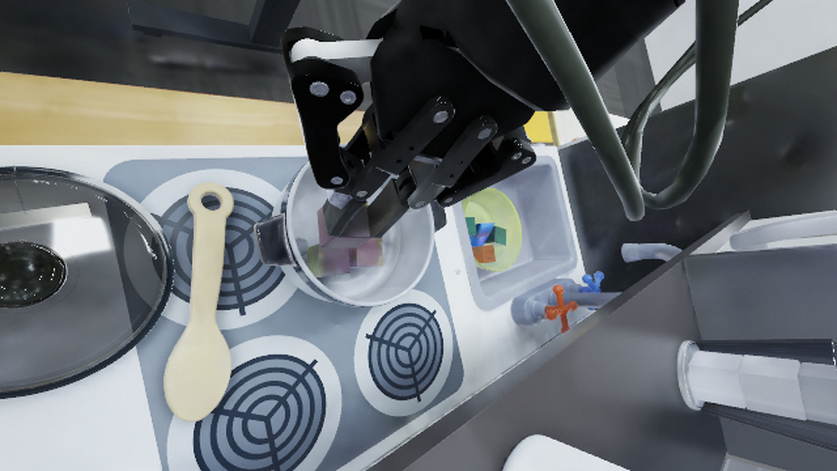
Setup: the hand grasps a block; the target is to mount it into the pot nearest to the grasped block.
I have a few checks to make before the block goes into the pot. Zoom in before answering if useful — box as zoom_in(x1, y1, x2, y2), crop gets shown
zoom_in(150, 30, 570, 450)
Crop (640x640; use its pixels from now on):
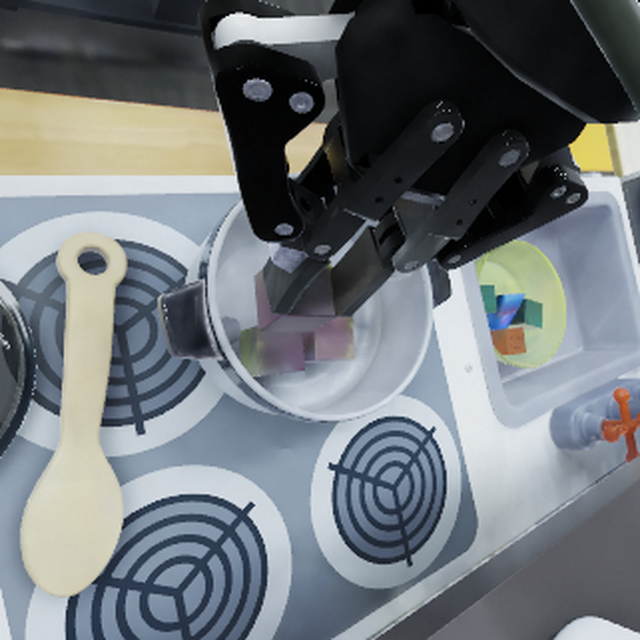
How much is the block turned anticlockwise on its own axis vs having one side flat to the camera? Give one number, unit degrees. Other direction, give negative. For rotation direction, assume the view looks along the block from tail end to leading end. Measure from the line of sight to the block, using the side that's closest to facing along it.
-34.6
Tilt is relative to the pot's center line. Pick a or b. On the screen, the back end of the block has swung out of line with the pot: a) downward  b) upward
b
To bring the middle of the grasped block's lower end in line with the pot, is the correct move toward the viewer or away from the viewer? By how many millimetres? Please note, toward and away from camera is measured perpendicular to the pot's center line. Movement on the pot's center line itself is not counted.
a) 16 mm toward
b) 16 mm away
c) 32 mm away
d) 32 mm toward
c
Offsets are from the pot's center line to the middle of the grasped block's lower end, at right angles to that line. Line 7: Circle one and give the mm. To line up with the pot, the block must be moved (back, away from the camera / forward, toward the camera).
Back, away from the camera, 32 mm
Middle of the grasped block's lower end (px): [283, 304]
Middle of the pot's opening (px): [337, 293]
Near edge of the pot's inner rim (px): [225, 334]
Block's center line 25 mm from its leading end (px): [308, 286]
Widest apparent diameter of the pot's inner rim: 242 px
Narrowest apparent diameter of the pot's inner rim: 208 px
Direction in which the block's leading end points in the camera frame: [-0.59, 0.28, 0.76]
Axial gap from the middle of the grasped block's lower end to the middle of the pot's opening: 6 mm
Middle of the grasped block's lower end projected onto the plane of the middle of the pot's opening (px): [278, 306]
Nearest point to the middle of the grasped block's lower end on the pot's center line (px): [343, 291]
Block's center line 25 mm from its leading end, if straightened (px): [308, 295]
